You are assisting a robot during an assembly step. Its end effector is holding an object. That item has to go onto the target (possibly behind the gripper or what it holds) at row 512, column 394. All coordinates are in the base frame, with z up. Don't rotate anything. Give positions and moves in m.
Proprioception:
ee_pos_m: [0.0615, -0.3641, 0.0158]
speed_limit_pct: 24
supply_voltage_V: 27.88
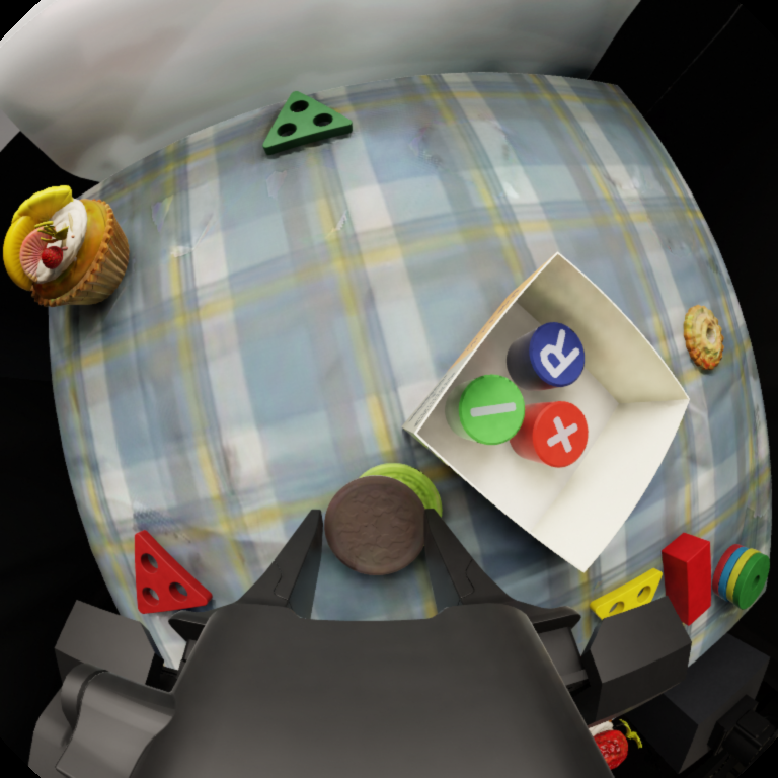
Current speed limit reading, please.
24%
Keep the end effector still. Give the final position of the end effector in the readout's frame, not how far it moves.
[0.0615, -0.3641, 0.0158]
